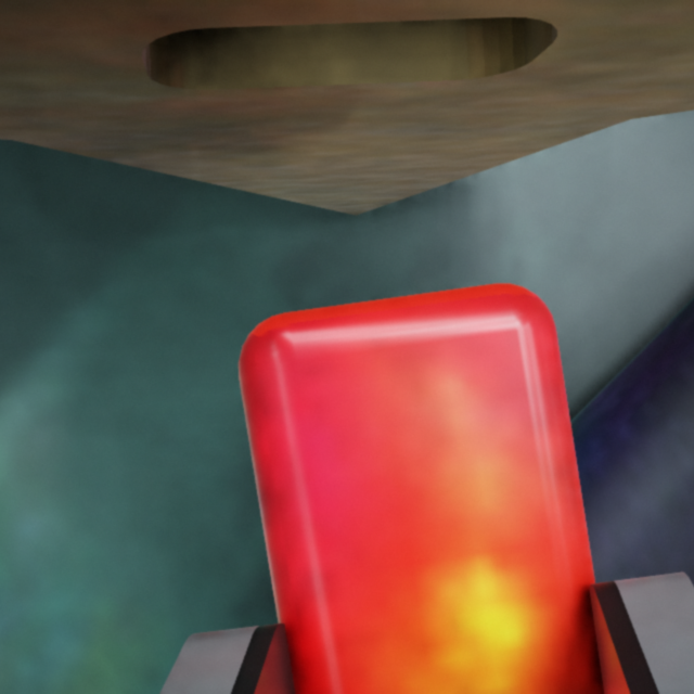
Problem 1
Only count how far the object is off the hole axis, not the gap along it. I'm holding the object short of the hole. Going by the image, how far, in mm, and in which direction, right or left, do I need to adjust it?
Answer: 2.0 mm, left

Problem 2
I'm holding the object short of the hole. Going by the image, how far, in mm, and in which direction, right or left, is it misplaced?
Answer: 2.0 mm, right

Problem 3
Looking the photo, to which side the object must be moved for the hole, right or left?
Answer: Left

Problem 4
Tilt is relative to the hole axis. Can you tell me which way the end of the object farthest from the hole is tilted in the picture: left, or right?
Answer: Right

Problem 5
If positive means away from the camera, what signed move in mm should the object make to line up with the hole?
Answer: -3.3 mm

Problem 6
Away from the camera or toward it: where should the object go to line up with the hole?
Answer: Toward it

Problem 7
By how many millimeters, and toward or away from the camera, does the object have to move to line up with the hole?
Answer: 3.3 mm toward the camera.
